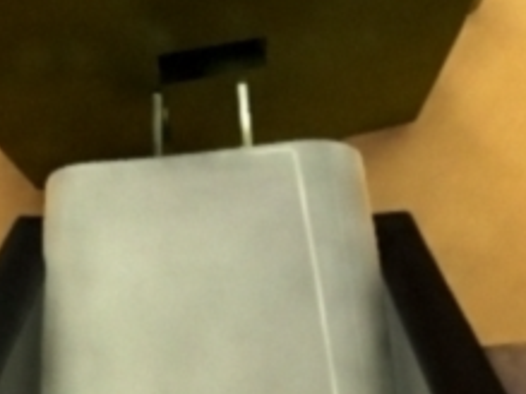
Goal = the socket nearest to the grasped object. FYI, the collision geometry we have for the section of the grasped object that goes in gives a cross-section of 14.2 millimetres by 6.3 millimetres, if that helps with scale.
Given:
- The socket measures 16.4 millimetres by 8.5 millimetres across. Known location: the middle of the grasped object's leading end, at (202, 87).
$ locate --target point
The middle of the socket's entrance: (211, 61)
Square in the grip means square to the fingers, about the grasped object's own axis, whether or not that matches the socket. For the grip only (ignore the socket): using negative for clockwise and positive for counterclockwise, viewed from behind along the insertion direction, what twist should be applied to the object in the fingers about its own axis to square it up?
-8°
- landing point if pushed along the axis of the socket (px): (200, 79)
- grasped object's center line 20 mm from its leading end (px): (208, 214)
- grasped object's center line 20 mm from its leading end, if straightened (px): (225, 212)
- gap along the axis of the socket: 1.6 mm

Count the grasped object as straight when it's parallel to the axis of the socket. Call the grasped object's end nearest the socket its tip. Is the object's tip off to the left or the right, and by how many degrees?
The right, 7°

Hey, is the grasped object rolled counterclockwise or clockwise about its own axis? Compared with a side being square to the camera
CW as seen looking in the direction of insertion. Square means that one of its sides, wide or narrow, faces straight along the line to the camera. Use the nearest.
counterclockwise

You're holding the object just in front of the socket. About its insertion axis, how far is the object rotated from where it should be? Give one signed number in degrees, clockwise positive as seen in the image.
-6°

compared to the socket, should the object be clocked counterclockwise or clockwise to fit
clockwise
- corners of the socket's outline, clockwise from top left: (152, 55), (266, 36), (265, 66), (160, 85)

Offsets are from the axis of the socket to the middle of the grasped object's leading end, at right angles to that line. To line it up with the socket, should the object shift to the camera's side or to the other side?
the camera's side
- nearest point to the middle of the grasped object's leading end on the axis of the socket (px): (213, 70)
